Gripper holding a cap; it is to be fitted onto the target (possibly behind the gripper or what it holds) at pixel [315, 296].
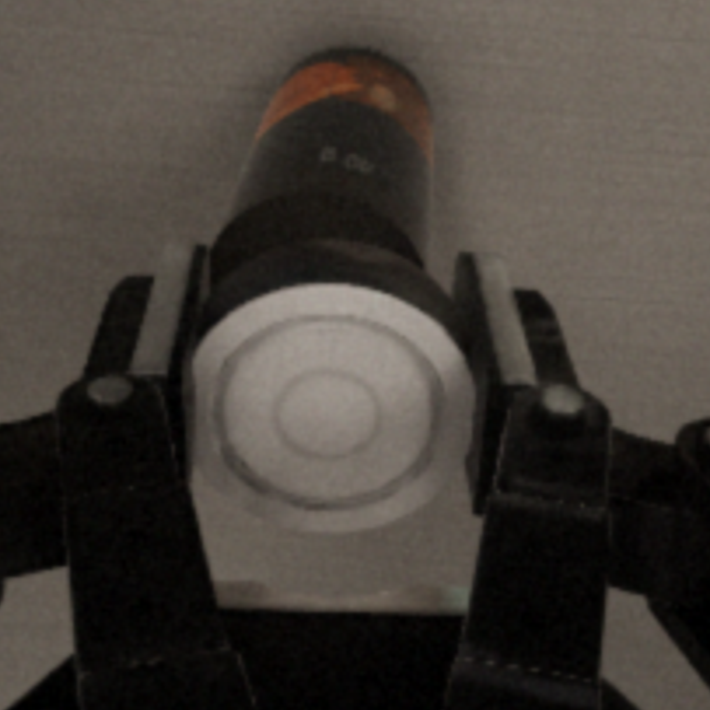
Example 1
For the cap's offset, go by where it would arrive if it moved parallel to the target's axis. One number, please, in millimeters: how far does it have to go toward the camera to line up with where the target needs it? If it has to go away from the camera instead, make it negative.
-10.5 mm

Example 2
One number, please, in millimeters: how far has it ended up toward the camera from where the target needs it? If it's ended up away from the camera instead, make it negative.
+10.5 mm

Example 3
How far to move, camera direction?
10.5 mm away from the camera.

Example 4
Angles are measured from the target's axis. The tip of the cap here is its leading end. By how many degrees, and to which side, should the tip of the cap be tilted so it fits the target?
5° to the right

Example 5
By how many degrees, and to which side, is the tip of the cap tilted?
5° to the left

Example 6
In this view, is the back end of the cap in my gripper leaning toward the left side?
No

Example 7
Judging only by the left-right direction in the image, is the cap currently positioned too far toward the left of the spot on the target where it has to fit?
No

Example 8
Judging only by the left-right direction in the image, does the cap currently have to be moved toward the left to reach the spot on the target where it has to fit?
Yes

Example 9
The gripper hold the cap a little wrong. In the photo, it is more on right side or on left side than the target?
Right side
